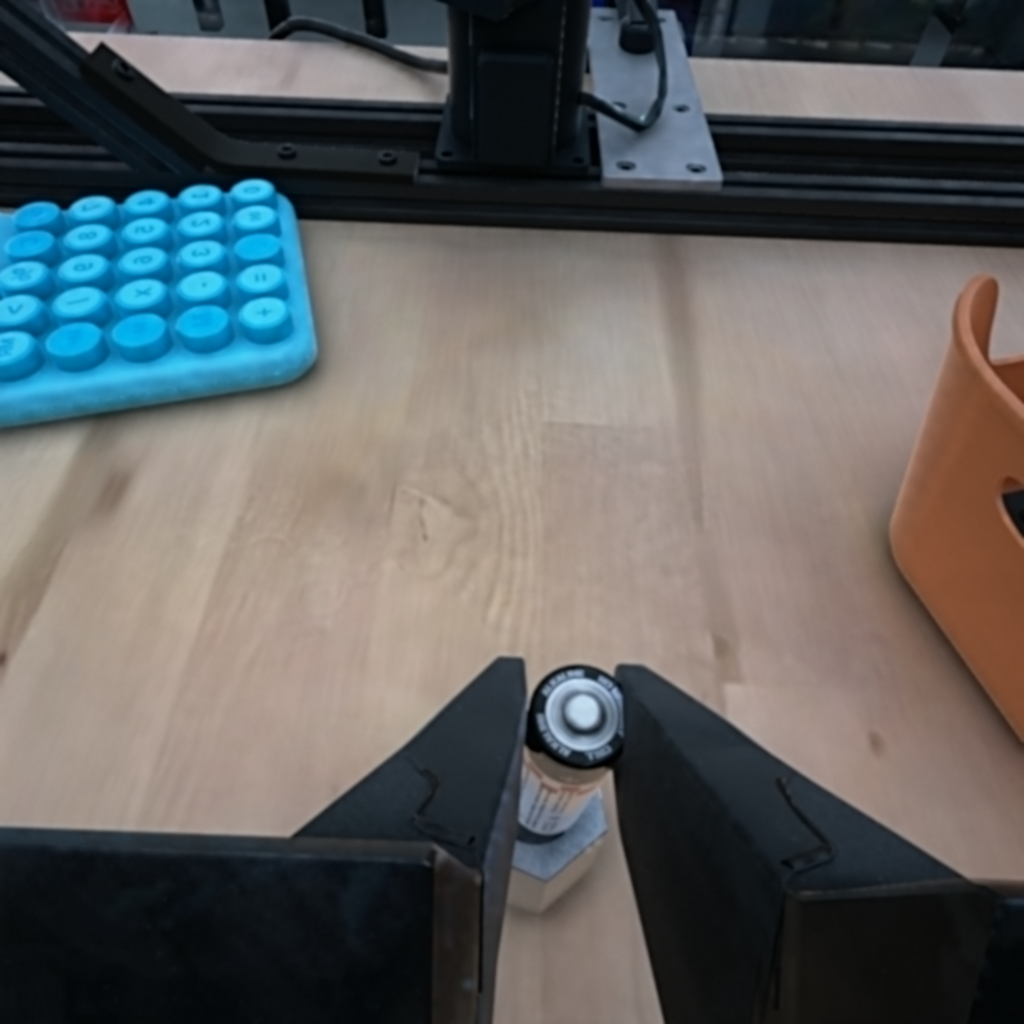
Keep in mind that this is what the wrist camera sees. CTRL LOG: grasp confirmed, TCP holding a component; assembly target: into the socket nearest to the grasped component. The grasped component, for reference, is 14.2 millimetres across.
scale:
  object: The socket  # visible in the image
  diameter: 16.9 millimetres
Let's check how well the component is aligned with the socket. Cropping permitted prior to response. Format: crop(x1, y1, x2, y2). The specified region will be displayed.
crop(390, 650, 650, 910)
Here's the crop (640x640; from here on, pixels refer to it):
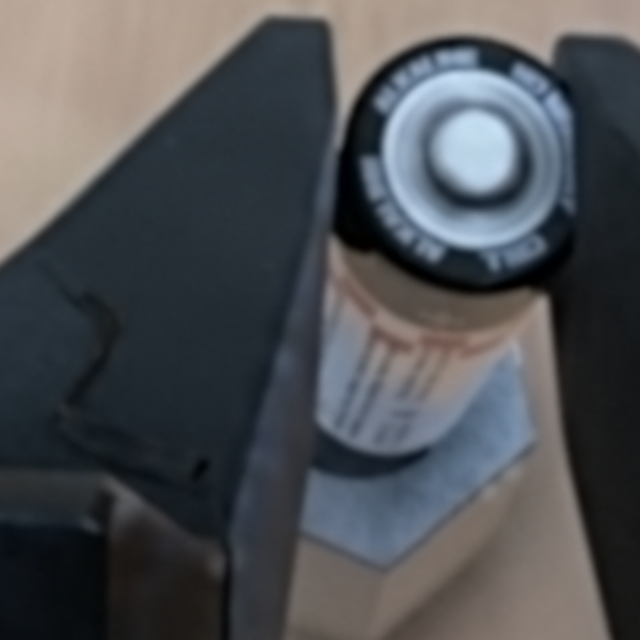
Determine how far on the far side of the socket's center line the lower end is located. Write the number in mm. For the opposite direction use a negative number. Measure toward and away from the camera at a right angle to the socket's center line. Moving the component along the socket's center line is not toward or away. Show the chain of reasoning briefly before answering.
Lower end at (384, 354), socket at (355, 365)
Gap along the axis ≈ 5.0 mm
Pushed straight in, it lands at (380, 374)
Its miss has a component of 3.5 px closer to the camera
Scale that way ≈ 13.04 px/mm
Offset = 3.5 / 13.04 = 0.3 mm
Answer: -0.3
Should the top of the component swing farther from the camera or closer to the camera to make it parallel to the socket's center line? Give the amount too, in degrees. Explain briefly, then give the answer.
If it were straight, the component would be seen about 17° from end-on
It's seen about 13° from end-on
Its top leans 17 - 13 = 4° closer to the camera, so its lower end points farther from the camera
Answer: farther, 4°
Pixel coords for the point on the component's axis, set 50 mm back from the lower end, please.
(475, 150)
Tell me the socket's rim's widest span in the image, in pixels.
223 px
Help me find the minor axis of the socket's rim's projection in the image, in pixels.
213 px
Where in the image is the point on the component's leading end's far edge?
(401, 262)
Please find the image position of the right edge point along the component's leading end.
(476, 376)
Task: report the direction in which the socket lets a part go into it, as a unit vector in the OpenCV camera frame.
[-0.03, 0.61, 0.79]
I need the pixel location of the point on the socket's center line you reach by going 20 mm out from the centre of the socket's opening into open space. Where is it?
(370, 278)
